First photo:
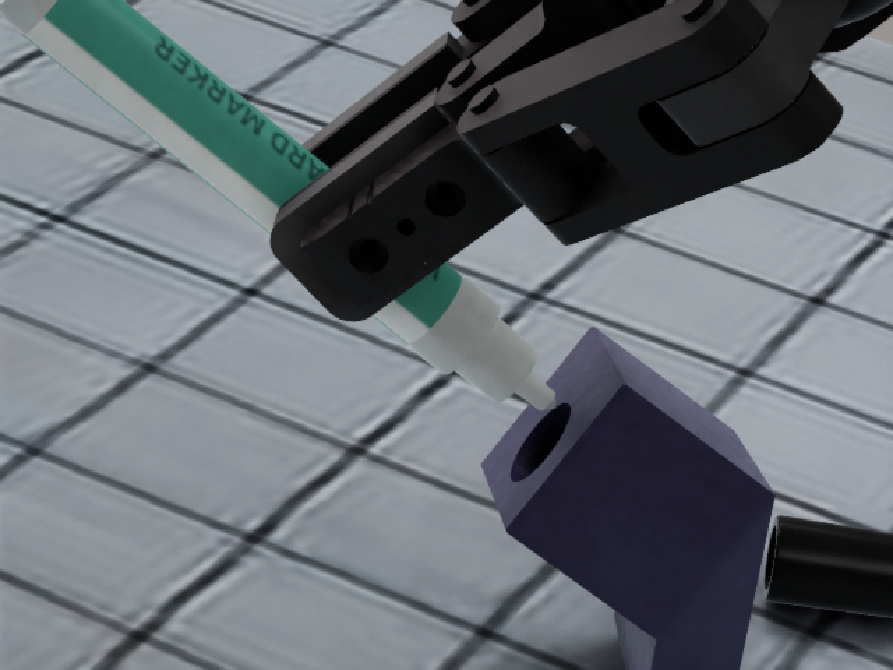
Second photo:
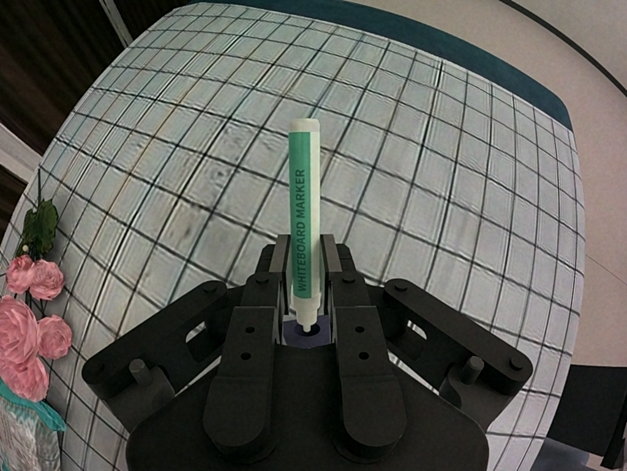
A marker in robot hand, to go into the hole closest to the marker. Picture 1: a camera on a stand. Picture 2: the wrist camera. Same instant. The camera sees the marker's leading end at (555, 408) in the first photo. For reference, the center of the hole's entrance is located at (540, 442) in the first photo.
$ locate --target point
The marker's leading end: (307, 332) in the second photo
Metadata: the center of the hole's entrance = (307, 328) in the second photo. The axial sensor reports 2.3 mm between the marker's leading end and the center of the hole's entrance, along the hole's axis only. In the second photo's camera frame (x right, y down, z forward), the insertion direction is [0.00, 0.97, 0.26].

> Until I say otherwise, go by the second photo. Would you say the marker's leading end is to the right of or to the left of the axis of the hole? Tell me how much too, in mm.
left, 0.1 mm
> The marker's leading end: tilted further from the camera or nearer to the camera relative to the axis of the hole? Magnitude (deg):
further, 3°
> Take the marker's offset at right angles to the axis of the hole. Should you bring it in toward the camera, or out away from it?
Out away from it
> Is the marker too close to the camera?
Yes.
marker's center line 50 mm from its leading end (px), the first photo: (329, 224)
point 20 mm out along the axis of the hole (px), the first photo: (447, 374)
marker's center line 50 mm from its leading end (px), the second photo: (305, 252)
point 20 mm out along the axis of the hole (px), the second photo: (306, 300)
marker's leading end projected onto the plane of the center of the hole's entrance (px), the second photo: (307, 335)
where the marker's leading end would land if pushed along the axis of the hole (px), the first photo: (566, 416)
